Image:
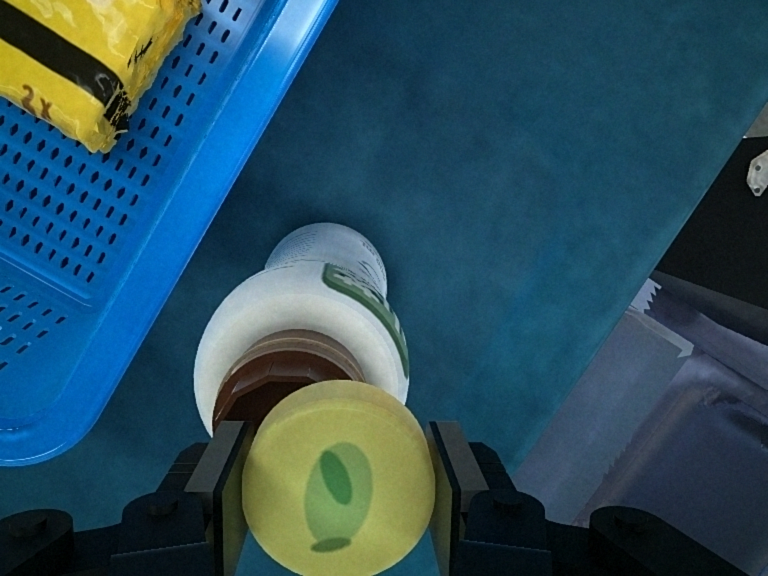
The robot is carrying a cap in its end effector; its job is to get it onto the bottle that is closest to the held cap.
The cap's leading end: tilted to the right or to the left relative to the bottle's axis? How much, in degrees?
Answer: 0 degrees
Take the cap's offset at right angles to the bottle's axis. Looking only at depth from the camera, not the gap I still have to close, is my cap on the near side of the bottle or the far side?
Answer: It's on the far side.
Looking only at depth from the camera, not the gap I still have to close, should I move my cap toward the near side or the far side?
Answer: Toward the near side.
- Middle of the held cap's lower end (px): (340,463)
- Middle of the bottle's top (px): (286,445)
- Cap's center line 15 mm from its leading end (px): (338,494)
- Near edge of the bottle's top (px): (295,374)
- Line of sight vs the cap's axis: 24 degrees
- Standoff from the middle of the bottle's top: 3.8 mm
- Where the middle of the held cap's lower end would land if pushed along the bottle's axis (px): (340,456)
